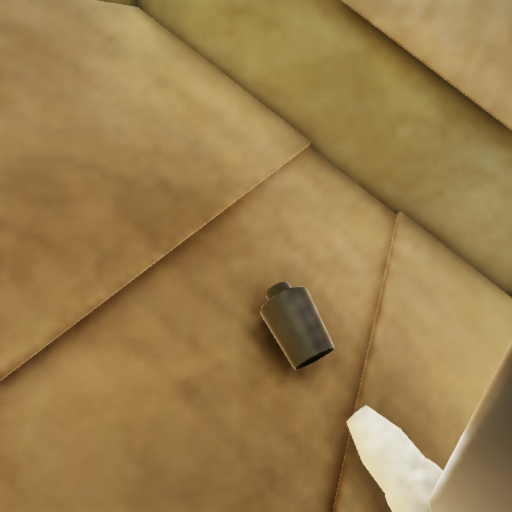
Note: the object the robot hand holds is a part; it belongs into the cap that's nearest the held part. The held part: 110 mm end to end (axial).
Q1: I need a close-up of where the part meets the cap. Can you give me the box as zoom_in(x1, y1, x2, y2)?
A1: zoom_in(252, 252, 512, 512)
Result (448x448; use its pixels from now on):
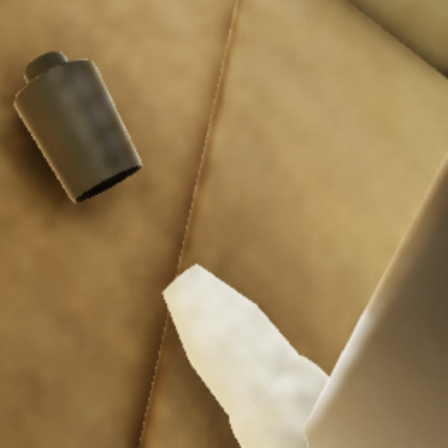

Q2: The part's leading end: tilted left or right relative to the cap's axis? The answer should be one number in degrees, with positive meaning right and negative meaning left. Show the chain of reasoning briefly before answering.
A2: Leading end at [180, 279]
20 mm back along its center line: [272, 395]
If it were straight, that would be at [250, 405]
The difference has a component of 22.9 px right
At about 6.37 px/mm, that's 22.9 / 6.37 = 3.6 mm
Its back end leans asin(3.6 / 20) = 10° that way, so its leading end points left
Answer: -10

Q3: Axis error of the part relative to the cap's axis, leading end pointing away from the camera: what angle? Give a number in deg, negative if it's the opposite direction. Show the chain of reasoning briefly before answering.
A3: If it were straight, the part would be seen about 93° from end-on
It's seen about 82° from end-on
Its back end leans 93 - 82 = 11° toward the camera, so its leading end points away from the camera
Answer: 11
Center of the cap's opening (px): [107, 182]
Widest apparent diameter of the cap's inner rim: 76 px
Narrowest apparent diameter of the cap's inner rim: 9 px
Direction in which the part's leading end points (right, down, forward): [-0.52, -0.60, 0.60]
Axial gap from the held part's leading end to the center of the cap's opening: 20.0 mm
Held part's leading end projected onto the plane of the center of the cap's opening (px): [122, 174]
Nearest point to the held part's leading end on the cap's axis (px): [164, 287]
